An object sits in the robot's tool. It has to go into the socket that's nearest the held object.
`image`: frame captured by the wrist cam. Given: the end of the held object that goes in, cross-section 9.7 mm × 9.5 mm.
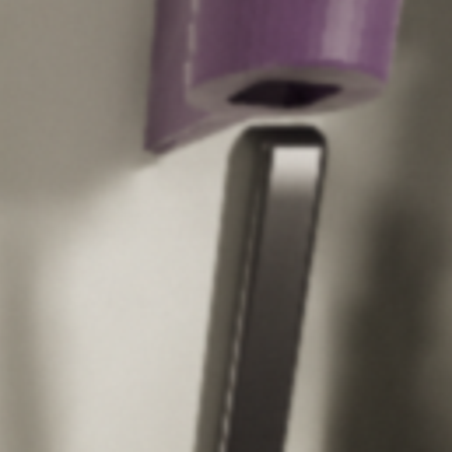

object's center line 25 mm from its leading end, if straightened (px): [250, 364]
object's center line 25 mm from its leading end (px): [248, 363]
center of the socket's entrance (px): [283, 94]
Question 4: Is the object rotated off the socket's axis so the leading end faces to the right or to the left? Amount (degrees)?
right, 0.6 degrees
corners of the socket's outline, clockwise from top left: [219, 102], [265, 78], [351, 86], [299, 109]
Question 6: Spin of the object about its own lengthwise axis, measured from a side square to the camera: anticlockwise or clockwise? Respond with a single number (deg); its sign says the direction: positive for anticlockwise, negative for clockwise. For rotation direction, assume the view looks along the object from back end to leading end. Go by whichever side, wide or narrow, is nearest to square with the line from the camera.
-26.5
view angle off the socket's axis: 77.7 degrees
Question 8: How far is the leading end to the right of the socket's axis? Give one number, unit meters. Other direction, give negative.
0.000
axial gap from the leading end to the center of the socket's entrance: 0.003 m
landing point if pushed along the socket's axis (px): [285, 88]
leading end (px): [281, 124]
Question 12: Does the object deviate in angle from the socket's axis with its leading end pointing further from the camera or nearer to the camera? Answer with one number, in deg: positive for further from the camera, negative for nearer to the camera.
-8.1
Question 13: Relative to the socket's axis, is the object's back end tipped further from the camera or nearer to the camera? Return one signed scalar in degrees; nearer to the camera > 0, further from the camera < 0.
-8.1
